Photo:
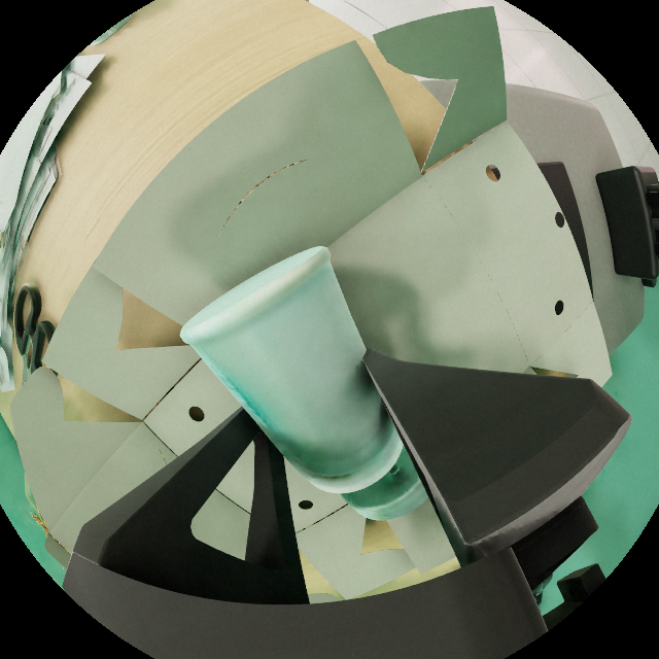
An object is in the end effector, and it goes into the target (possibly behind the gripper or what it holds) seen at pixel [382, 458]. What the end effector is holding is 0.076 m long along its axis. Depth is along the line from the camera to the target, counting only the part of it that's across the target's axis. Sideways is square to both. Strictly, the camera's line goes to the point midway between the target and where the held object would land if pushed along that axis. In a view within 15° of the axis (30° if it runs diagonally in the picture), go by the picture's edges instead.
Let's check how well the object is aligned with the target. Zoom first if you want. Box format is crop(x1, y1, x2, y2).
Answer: crop(160, 200, 550, 590)
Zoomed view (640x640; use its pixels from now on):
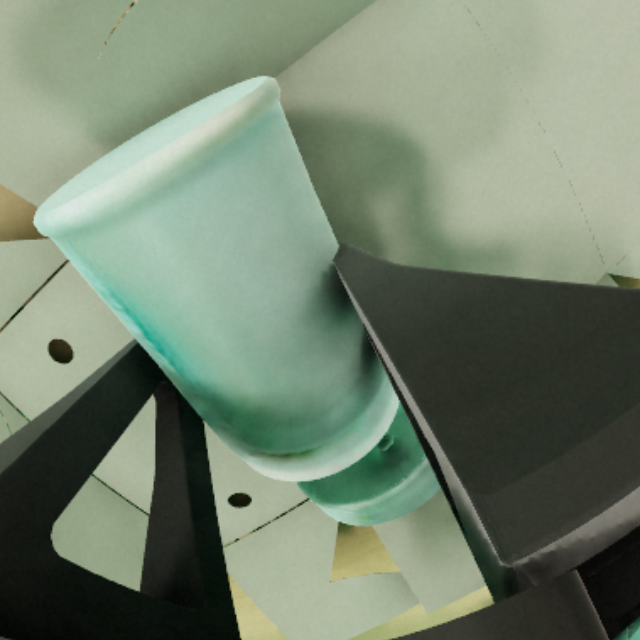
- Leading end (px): (313, 402)
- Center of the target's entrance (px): (366, 424)
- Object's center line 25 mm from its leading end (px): (270, 339)
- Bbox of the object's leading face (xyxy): [233, 336, 401, 481]
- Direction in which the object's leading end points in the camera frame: [0.43, 0.82, 0.38]
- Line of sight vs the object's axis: 43°
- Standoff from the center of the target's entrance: 15 mm
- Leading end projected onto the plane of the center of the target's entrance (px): (346, 432)

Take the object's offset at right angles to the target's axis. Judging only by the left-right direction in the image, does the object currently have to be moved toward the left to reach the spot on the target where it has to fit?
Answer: No

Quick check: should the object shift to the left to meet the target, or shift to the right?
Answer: It should shift to the right.

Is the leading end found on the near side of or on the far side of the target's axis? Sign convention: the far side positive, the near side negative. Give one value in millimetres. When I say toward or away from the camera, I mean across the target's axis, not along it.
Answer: 4

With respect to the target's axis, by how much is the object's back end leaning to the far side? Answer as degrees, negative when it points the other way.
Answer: -14

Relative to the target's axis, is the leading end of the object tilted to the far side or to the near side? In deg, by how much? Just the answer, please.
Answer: 14° to the far side

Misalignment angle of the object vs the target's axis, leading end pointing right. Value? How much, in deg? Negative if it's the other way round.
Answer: -8
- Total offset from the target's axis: 7 mm
